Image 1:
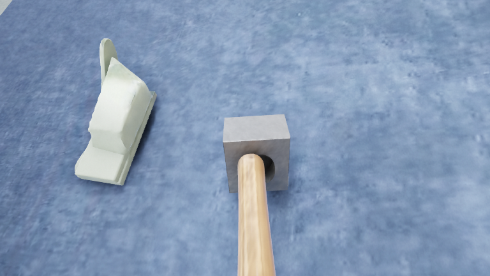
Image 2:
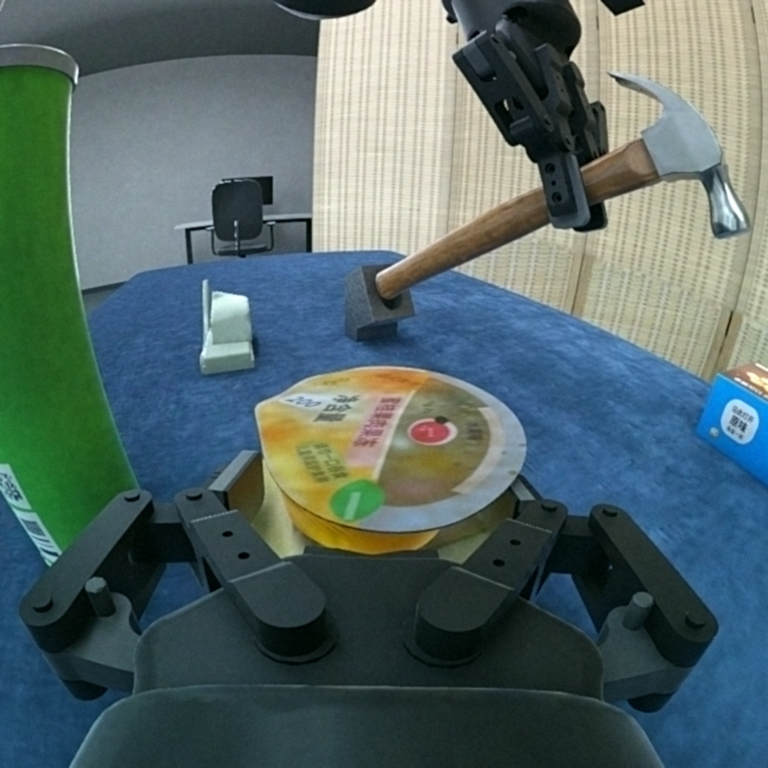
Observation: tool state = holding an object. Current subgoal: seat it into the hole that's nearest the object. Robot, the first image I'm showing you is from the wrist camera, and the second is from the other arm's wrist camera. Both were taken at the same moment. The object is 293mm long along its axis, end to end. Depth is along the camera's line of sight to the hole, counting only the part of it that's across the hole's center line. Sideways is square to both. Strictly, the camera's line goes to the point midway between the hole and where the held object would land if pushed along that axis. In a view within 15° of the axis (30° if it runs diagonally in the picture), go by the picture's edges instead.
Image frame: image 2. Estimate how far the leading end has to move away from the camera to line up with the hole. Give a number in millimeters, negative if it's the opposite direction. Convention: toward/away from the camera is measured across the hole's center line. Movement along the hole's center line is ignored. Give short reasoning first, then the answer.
Image 2: leading end at (385, 286), hole at (390, 293)
Image 1: leading end at (250, 166), hole at (259, 170)
Let g be the gap along the axis, d the offset away from image 2's camera, and s the offset downward in image 2
s ≈ -8.8 mm
In image 2 it looks -1.5 mm out along the axis: 0.58 g + 0.81 d + 0.02 s = -1.5
In image 1 it looks -3.6 mm out along the axis: 0.68 g - 0.19 d + 0.71 s = -3.6
Solving: g = 2.9 mm, d = -3.7 mm
Answer: 3.7
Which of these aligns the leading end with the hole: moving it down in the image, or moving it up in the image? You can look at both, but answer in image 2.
down
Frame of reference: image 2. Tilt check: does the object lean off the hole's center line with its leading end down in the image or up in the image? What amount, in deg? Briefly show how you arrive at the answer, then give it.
Leading end at (385, 286)
50 mm back along its center line: (415, 269)
If it were straight, that would be at (415, 269)
The difference has a component of 0.7 px up in the image
At about 1.19 px/mm, that's 0.7 / 1.19 = 0.6 mm
Its back end leans asin(0.6 / 50) = 1° that way, so its leading end points down in the image
Answer: down, 1°
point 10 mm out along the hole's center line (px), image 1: (259, 179)
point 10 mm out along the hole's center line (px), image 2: (396, 290)
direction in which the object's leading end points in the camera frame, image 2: [-0.51, 0.07, 0.86]
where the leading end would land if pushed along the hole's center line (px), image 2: (383, 286)
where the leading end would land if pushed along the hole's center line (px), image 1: (250, 163)
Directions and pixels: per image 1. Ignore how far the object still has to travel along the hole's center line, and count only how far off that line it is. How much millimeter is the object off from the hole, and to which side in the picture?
6.1 mm to the left
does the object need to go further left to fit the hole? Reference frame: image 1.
no
